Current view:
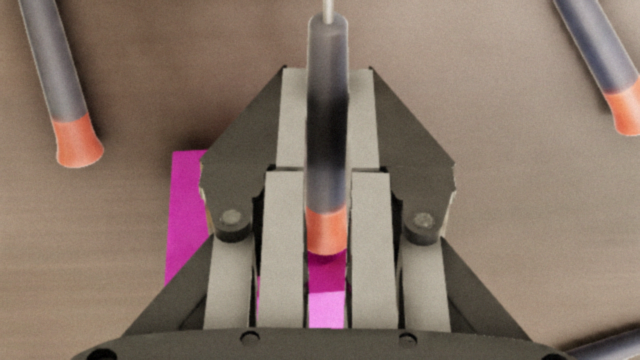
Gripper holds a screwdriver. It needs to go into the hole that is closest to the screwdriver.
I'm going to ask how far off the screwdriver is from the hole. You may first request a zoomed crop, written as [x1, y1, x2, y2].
[190, 40, 500, 350]
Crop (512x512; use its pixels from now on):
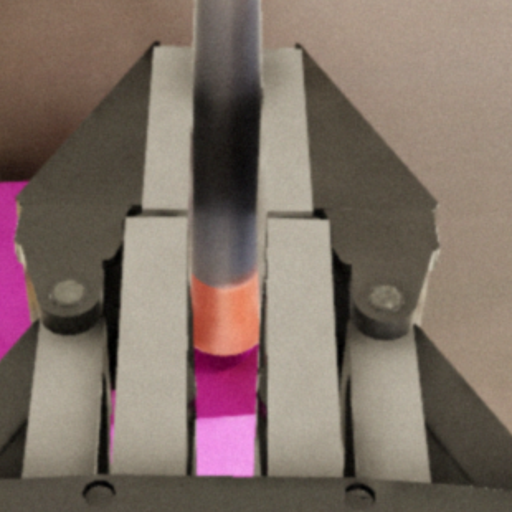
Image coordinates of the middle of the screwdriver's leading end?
(223, 321)
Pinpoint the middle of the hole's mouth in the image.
(205, 338)
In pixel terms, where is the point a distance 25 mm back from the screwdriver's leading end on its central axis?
(224, 232)
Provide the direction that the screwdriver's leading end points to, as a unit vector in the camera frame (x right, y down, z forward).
[0.00, 0.66, 0.75]
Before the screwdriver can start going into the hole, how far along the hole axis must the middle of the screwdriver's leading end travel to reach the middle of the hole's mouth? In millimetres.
3.9 mm
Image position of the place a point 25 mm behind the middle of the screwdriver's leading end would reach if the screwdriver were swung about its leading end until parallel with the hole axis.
(226, 214)
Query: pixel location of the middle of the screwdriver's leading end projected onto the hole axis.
(205, 323)
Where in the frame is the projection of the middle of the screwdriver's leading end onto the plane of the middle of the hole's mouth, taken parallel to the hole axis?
(223, 337)
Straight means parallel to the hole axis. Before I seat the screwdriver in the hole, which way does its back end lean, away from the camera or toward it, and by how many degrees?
Toward the camera, by 10 degrees.
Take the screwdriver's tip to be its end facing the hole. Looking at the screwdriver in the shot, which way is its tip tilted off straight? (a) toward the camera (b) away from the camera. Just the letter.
b
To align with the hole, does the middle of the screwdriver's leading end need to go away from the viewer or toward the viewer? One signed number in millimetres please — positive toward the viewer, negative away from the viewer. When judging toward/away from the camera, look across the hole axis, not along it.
+0.5
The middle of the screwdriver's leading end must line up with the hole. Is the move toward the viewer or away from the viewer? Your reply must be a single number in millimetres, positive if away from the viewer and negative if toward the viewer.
-0.5
